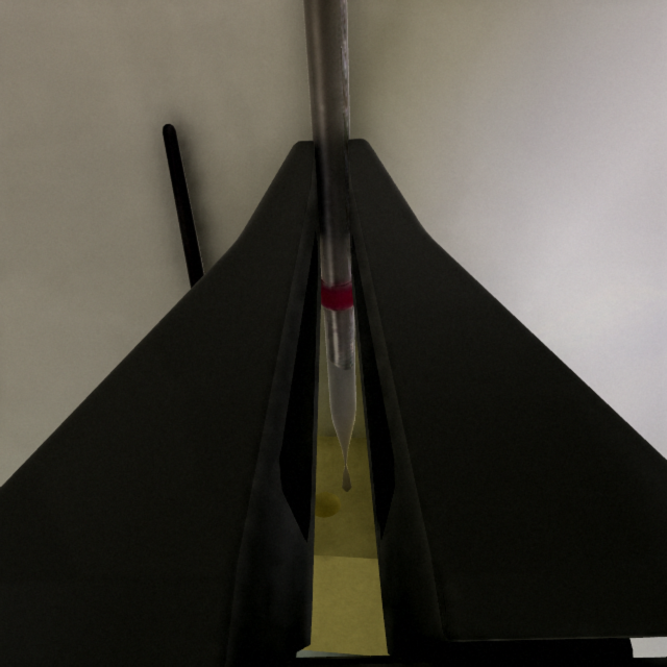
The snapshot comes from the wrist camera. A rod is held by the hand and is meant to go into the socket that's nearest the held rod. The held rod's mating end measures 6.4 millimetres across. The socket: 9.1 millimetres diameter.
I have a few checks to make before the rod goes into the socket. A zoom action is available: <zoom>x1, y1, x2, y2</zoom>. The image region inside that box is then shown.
<zoom>240, 420, 400, 580</zoom>
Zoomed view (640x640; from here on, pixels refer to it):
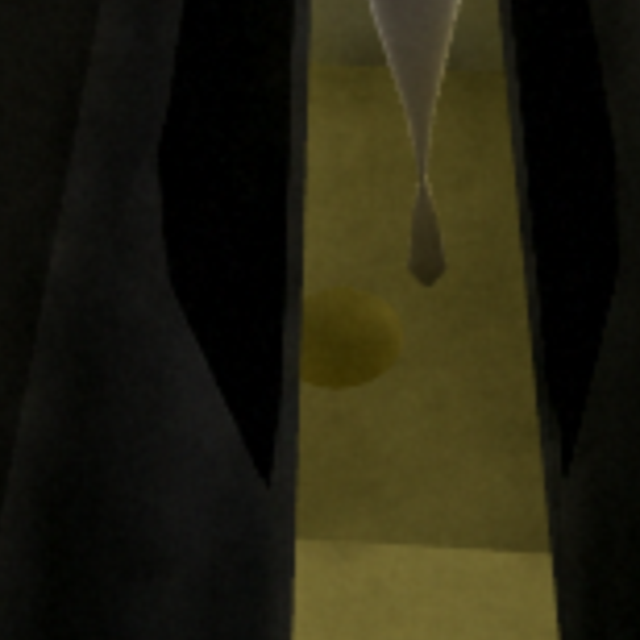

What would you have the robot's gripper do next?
Tilt the rod's rear end 8.1 degrees further from the camera, pivoting on its leading end. Shift the rod 6.5 mm to the left and 2.6 mm nearer to the camera. Then guide it straight in.
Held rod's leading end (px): [427, 283]
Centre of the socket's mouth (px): [340, 337]
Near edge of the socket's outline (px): [341, 389]
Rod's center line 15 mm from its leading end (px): [421, 154]
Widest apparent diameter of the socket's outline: 127 px
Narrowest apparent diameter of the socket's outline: 100 px
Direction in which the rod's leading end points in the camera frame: [0.04, 0.77, 0.64]
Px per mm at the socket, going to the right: 14.0
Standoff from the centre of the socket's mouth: 2.1 mm
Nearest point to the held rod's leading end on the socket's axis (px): [338, 316]
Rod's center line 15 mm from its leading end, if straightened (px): [422, 130]
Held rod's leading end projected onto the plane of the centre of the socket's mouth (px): [428, 303]
